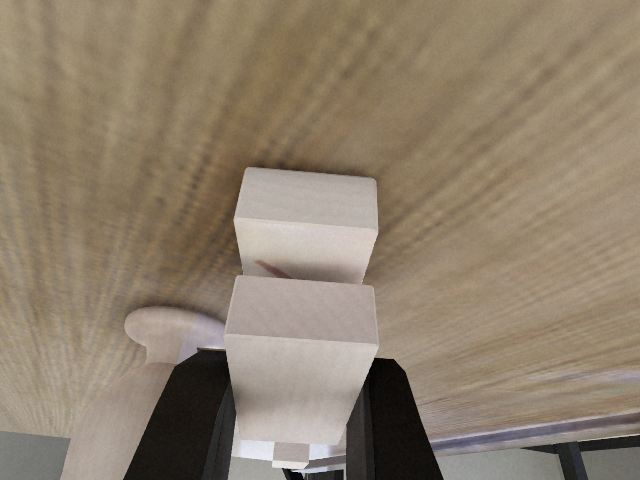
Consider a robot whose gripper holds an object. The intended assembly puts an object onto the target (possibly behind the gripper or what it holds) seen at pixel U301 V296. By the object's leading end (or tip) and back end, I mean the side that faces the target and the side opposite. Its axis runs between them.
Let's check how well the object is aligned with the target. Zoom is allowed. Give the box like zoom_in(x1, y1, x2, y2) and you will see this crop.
zoom_in(150, 120, 510, 480)
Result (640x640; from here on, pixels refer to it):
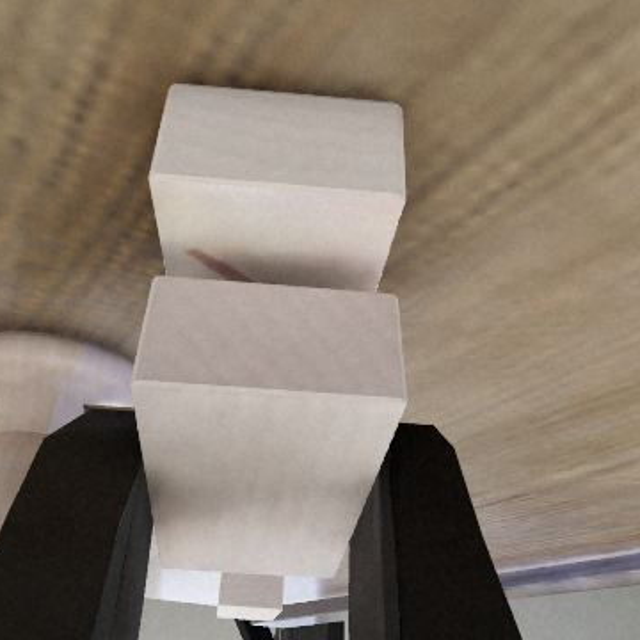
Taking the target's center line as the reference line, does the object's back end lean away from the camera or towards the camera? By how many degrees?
9° towards
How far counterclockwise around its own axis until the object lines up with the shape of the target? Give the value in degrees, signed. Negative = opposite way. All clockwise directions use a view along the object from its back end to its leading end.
+1
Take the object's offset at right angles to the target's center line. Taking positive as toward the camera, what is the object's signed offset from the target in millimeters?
-9.8 mm
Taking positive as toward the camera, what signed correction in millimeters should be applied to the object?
+9.8 mm
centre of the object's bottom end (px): (263, 405)
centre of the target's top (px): (269, 312)
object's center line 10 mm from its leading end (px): (258, 471)
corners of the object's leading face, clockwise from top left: (152, 272), (398, 291), (334, 491), (173, 481)
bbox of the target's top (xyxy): [143, 177, 411, 394]
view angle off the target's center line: 64°
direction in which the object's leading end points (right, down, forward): [0.02, -0.72, 0.69]
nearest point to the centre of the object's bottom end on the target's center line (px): (263, 381)
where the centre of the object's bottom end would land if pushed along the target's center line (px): (268, 340)
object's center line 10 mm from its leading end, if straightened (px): (257, 475)
